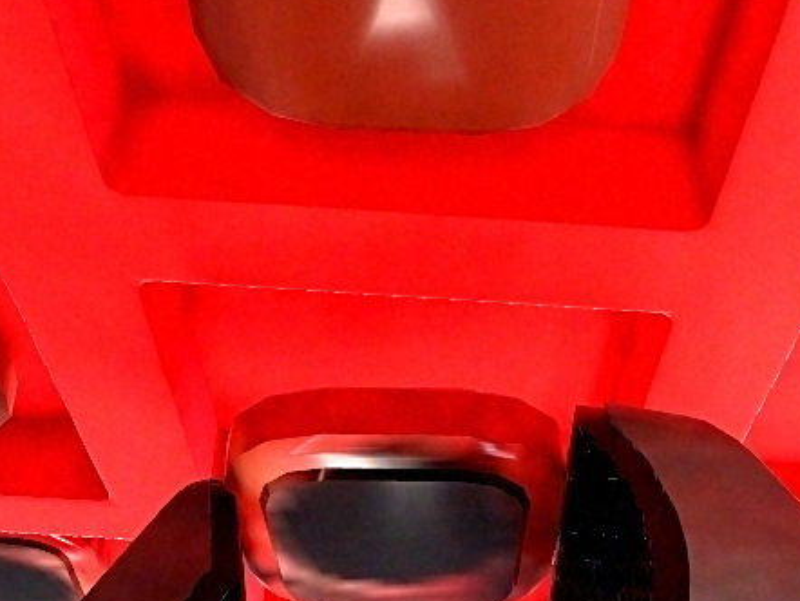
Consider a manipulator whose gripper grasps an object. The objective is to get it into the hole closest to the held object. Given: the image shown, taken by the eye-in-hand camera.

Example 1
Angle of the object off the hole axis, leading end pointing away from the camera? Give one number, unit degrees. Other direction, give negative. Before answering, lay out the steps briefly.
If it were straight, the object would be seen about 64° from end-on
It's seen about 62° from end-on
Its tail end leans 64 - 62 = 2° nearer to the camera, so its leading end points further from the camera
So: 2
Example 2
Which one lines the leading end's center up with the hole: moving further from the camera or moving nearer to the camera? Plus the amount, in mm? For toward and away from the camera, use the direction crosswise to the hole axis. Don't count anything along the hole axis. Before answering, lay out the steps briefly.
Leading end at [398, 470], hole at [405, 427]
Gap along the axis ≈ 9.8 mm
Pushed straight in, it lands at [402, 388]
Its miss has a component of 38.9 px nearer to the camera
Scale that way ≈ 4.4 px/mm
Offset = 38.9 / 4.4 = 8.8 mm
So: 8.8 mm further
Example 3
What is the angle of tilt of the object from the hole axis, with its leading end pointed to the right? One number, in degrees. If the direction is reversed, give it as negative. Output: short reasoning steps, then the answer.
Leading end at [398, 470]
10 mm back along its center line: [396, 558]
If it were straight, that would be at [394, 559]
The difference has a component of 2.3 px to the right
At about 9.95 px/mm, that's 2.3 / 9.95 = 0.2 mm
Its tail end leans asin(0.2 / 10) = 1° that way, so its leading end points to the left
So: -1
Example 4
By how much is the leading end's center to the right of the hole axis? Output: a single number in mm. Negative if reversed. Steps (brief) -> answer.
Leading end at [398, 470], hole at [405, 427]
Gap along the axis ≈ 9.8 mm
Pushed straight in, it lands at [402, 388]
Its miss has a component of 4.9 px to the left
Scale that way ≈ 9.04 px/mm
Offset = 4.9 / 9.04 = 0.5 mm
So: -0.5
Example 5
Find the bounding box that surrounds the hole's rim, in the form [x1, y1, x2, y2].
[135, 283, 685, 530]
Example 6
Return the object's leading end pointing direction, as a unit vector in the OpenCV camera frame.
[0.01, -0.89, 0.46]
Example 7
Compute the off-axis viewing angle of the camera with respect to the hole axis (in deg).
62
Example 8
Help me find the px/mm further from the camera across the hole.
4.2
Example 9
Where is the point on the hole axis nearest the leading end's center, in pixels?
[401, 505]
